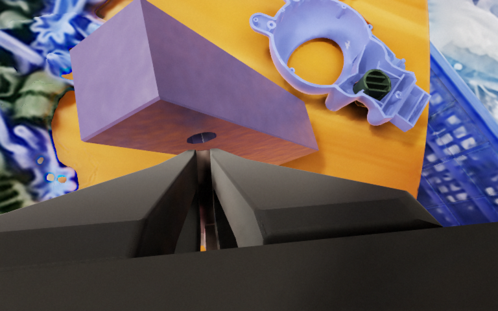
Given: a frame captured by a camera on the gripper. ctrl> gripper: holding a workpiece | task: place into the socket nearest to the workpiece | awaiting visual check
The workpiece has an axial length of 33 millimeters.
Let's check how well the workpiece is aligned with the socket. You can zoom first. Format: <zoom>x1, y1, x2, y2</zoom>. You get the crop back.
<zoom>140, 130, 280, 270</zoom>
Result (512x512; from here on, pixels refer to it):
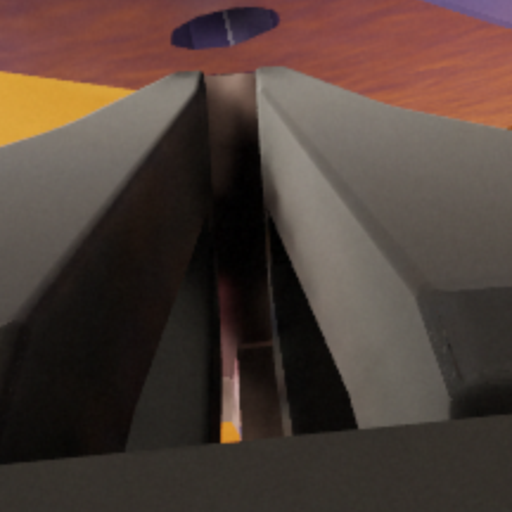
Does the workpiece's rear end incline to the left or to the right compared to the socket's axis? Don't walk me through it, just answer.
left
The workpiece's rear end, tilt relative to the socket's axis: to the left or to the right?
left
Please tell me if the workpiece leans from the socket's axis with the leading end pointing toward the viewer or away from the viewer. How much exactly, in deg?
toward, 18°
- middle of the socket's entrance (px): (224, 29)
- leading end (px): (230, 73)
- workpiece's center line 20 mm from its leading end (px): (244, 296)
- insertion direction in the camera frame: [-0.24, -0.94, 0.24]
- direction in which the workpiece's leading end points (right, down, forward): [-0.06, -1.00, -0.04]
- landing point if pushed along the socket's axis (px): (221, 29)
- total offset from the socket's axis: 0.4 mm
